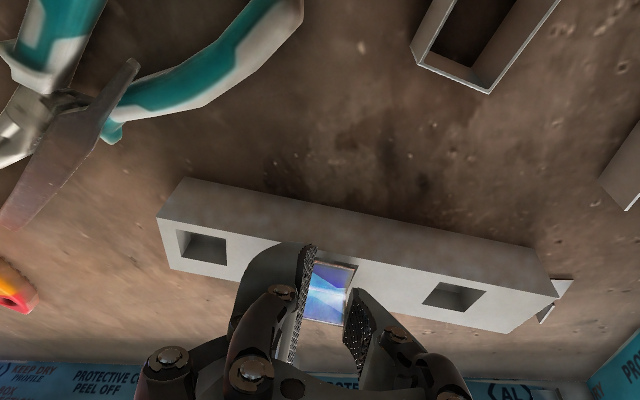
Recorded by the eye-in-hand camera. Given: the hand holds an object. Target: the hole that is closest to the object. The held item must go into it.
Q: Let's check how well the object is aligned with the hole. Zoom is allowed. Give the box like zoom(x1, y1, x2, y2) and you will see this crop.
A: zoom(260, 220, 380, 340)
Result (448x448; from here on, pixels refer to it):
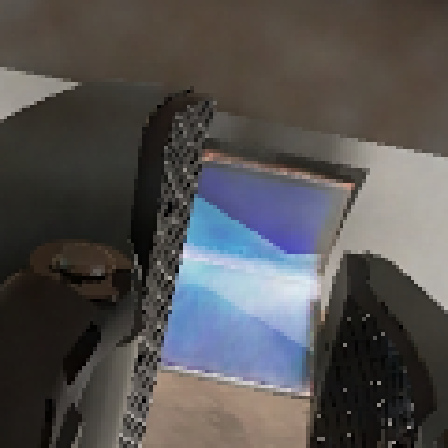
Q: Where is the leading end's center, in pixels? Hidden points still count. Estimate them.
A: (256, 216)
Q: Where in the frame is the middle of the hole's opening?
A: (260, 200)
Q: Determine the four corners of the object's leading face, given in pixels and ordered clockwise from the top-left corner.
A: (191, 144), (353, 177), (317, 284), (166, 253)
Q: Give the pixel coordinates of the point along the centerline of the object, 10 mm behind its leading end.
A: (252, 273)
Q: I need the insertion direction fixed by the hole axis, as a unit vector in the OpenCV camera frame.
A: [0.11, -0.66, 0.74]
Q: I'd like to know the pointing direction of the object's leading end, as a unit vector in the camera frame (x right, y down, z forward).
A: [0.08, -0.48, 0.87]
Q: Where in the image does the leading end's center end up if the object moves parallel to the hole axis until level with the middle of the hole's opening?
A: (258, 200)
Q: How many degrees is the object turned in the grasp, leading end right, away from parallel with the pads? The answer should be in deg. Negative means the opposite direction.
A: 1
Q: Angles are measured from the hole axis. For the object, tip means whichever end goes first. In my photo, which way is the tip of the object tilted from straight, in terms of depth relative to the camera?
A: Away from the camera
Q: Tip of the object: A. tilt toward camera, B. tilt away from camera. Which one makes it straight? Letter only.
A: A
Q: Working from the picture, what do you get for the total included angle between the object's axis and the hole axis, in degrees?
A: 13
